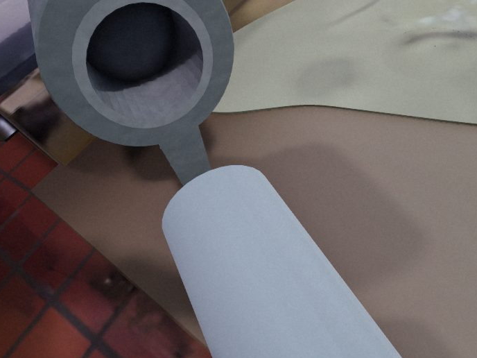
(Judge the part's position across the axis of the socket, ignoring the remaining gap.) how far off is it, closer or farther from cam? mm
farther, 15.0 mm

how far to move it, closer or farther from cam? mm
closer, 15.0 mm
